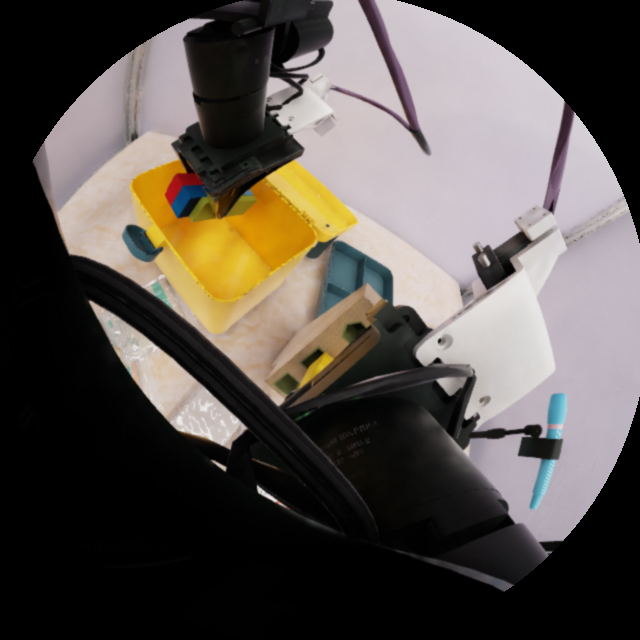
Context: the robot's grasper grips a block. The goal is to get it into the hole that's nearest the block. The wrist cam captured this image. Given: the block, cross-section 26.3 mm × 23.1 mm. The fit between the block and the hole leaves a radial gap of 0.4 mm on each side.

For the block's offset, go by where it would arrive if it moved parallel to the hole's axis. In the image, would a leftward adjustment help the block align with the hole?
Yes
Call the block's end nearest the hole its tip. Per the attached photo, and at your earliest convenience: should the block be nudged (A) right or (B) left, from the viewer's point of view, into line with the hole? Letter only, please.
B
